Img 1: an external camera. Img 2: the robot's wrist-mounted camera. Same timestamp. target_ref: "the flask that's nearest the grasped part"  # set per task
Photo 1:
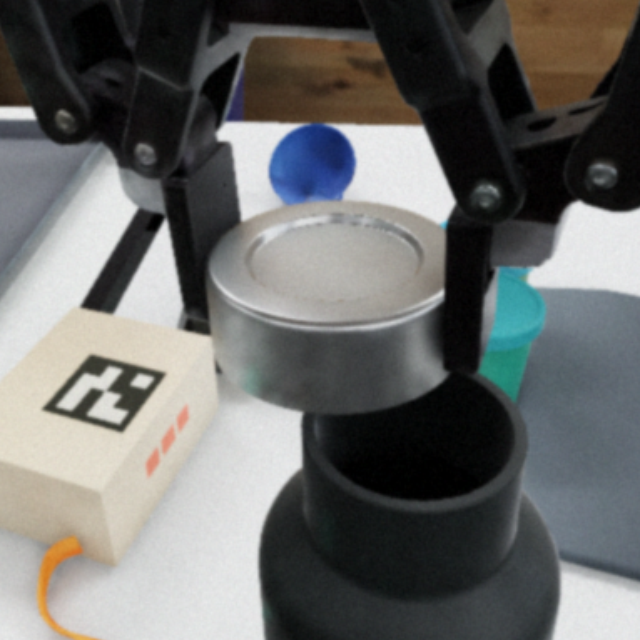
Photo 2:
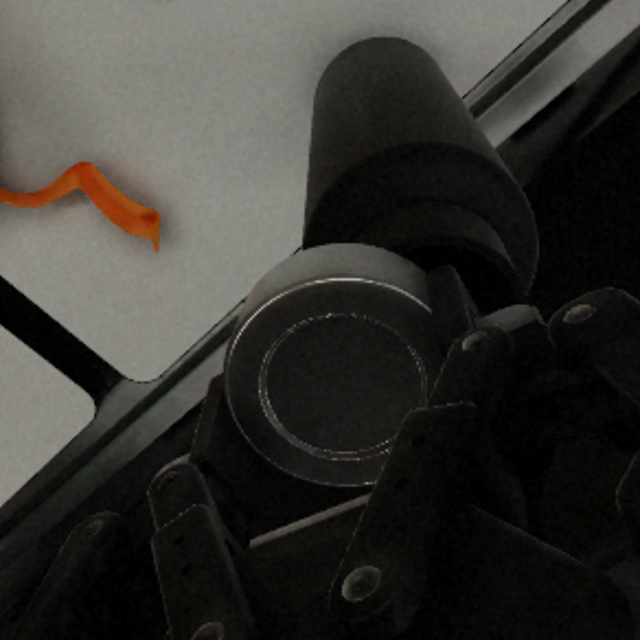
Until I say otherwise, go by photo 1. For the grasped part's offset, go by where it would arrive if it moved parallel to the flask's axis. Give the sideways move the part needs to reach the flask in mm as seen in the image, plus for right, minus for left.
+17.4 mm
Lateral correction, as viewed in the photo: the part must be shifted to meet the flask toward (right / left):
Right
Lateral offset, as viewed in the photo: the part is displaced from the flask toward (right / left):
Left
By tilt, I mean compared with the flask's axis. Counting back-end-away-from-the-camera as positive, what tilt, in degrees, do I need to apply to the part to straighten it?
-4 degrees
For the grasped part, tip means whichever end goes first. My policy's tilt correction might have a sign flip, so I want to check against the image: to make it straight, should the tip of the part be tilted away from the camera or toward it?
The tip should be tilted away from the camera.
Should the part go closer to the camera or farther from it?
Closer
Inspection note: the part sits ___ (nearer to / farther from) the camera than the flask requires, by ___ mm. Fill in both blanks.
Farther from, 15.7 mm
